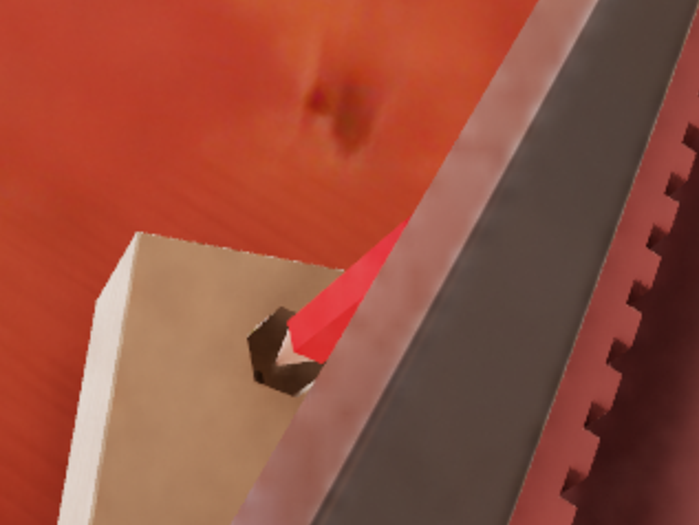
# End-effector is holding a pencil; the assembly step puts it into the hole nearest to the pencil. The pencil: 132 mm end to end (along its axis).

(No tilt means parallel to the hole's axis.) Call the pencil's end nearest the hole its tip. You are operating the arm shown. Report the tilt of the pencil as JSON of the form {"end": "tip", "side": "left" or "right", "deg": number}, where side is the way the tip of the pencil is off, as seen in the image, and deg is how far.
{"end": "tip", "side": "left", "deg": 3}
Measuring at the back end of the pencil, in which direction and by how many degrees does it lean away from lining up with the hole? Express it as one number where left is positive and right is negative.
-3°
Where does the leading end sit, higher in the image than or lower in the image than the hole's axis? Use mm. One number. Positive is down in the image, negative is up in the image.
2.7
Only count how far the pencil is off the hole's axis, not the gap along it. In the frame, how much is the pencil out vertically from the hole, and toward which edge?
2.7 mm, toward the bottom edge
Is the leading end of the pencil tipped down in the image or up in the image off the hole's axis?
down
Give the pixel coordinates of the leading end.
(277, 363)
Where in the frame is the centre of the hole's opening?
(288, 351)
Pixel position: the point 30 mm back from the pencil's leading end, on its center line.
(344, 310)
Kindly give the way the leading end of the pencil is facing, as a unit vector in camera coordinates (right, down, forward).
[-0.29, 0.39, 0.87]
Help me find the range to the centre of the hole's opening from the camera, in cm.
23.1 cm
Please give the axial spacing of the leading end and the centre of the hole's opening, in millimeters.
4.6 mm
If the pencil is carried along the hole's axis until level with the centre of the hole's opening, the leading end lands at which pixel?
(269, 369)
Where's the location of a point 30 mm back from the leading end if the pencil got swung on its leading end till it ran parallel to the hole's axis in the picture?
(333, 317)
